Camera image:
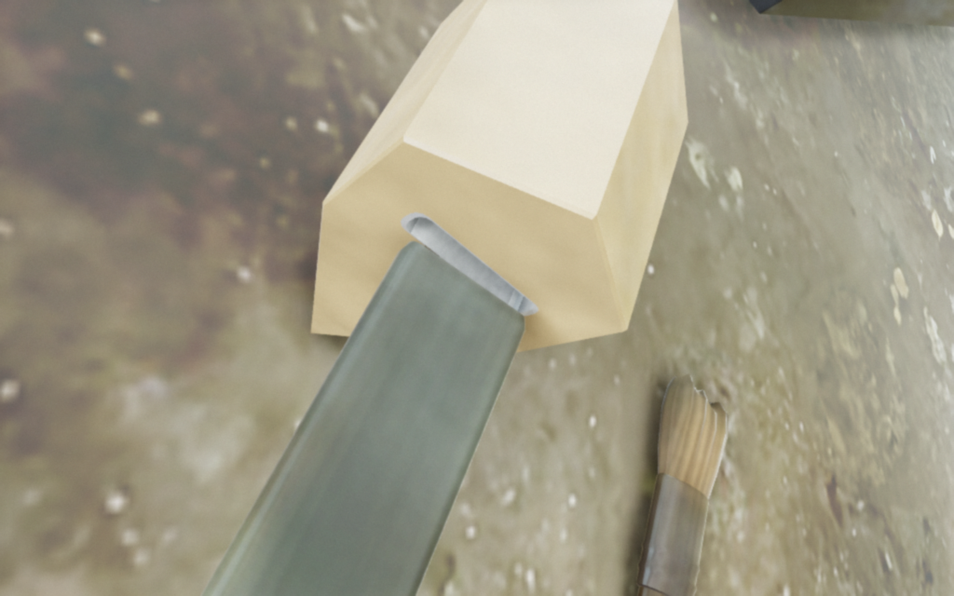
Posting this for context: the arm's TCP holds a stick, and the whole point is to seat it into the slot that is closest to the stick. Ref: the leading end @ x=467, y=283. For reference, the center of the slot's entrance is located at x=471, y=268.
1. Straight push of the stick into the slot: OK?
No. Turn the stick 8° clockwise, as seen from its rear end. Then guide it straight in.
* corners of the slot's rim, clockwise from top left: x=401, y=225, x=422, y=213, x=538, y=308, x=513, y=314
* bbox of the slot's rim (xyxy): [401, 213, 538, 314]
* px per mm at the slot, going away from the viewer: 3.3
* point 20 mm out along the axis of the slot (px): x=418, y=381
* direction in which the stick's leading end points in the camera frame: [0.37, -0.80, 0.48]
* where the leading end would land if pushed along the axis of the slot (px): x=473, y=269
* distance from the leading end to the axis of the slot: 0.4 mm
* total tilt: 1°
